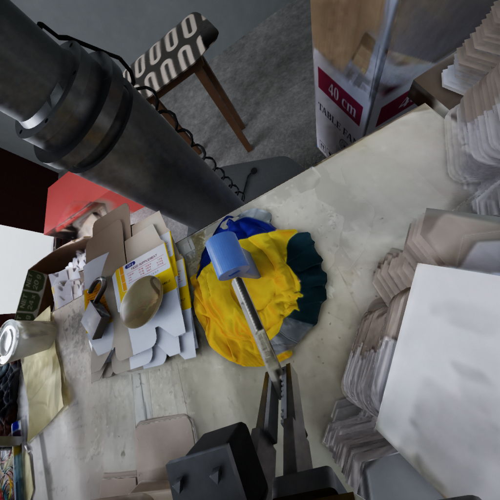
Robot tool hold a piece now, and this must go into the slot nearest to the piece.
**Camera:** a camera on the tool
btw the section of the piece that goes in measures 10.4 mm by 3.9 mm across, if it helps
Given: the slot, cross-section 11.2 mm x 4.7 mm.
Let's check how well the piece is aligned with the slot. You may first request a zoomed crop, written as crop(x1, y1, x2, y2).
crop(170, 250, 270, 350)
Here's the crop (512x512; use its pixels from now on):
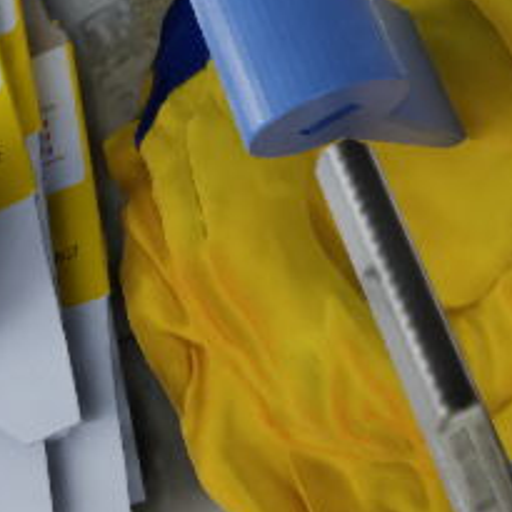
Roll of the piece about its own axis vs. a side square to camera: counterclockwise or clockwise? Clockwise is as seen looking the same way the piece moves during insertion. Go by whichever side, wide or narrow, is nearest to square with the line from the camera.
Counterclockwise
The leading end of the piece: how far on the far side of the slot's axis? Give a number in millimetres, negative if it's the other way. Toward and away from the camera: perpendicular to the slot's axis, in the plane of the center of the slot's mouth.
7.5
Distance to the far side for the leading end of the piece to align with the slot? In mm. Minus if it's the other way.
-7.5
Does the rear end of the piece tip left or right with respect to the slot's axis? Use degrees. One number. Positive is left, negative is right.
-1
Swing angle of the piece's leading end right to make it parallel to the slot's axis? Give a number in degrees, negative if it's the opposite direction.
1
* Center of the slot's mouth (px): [330, 119]
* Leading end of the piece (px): [338, 145]
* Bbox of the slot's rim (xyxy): [297, 103, 362, 135]
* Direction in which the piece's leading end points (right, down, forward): [-0.41, -0.85, 0.33]
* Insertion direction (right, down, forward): [-0.39, -0.85, 0.35]
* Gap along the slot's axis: 2.8 mm
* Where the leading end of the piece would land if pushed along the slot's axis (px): [332, 131]
